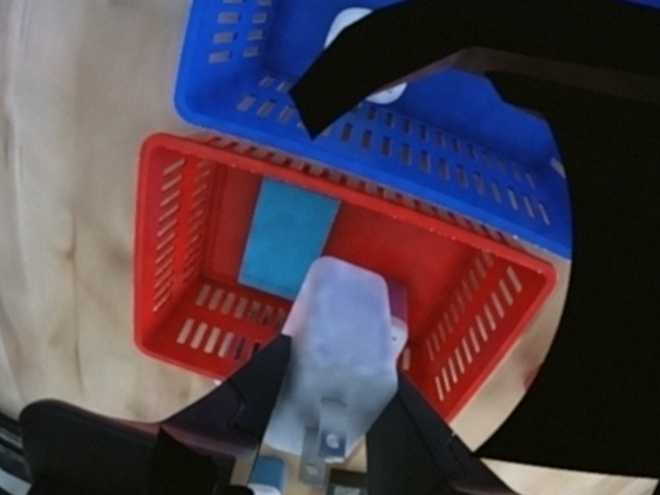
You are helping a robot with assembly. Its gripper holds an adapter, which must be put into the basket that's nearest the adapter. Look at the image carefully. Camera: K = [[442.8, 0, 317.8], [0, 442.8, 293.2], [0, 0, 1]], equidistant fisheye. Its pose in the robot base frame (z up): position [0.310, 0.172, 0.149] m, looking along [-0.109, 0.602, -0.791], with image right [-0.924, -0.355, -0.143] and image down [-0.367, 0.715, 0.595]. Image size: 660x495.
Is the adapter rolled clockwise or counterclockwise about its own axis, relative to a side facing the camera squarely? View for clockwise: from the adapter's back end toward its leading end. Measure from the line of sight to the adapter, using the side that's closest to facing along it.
Clockwise
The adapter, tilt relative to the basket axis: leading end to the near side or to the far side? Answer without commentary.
Far side
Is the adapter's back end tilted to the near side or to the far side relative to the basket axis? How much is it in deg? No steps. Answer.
Near side, 3.8 degrees
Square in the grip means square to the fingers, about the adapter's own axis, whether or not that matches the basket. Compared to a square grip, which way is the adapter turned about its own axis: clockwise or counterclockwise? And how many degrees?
Clockwise, 5.2 degrees
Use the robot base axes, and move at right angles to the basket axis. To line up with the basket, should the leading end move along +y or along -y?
+y
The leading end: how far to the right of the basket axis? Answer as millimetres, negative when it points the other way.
4.4
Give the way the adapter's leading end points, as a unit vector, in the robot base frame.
[0.05, 0.08, -1.00]
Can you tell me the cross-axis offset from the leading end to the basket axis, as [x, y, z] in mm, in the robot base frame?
[0.7, 17.0, 0.0]
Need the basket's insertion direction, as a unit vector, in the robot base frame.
[0.00, 0.00, -1.00]
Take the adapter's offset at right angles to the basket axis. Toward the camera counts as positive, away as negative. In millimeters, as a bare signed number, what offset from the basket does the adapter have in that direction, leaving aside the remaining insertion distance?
16.5
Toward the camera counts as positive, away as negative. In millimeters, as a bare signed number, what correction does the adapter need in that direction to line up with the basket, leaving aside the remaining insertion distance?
-16.5
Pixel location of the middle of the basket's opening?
(317, 320)
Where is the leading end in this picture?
(331, 310)
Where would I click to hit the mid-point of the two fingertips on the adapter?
(328, 366)
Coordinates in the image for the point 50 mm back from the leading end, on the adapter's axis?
(323, 428)
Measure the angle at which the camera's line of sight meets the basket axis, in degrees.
41.1 degrees
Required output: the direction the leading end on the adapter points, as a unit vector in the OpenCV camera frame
[0.06, -0.56, 0.83]
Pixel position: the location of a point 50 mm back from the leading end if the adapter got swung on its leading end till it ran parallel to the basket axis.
(308, 434)
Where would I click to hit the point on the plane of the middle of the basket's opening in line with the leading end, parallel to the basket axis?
(336, 288)
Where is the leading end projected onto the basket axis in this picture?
(312, 342)
